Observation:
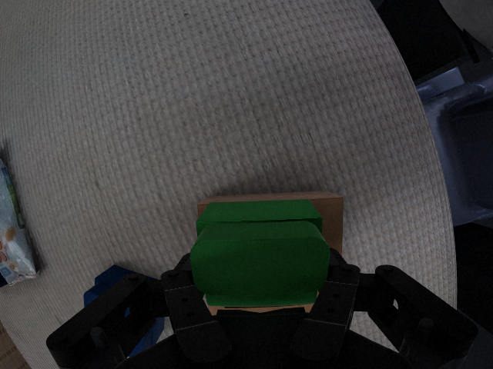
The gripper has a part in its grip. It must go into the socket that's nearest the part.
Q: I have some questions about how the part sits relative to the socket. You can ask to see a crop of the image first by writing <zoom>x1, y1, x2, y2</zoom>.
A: <zoom>120, 89, 400, 369</zoom>
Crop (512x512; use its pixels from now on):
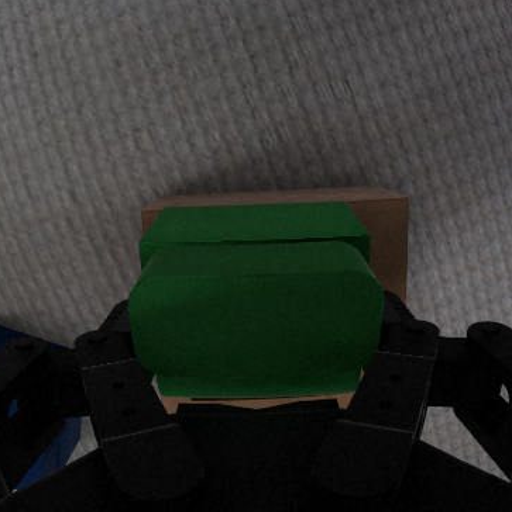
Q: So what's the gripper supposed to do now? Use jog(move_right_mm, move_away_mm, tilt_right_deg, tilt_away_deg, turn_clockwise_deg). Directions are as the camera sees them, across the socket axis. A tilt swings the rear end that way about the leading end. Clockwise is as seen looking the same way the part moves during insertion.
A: jog(3.2, 20.0, 1, -7, -1)
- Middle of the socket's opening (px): (269, 328)
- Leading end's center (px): (256, 287)
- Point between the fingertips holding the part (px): (256, 311)
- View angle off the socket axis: 24°
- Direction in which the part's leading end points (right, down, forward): [0.05, -0.19, 0.98]
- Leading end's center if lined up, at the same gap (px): (269, 336)
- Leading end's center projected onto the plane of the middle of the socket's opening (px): (256, 281)
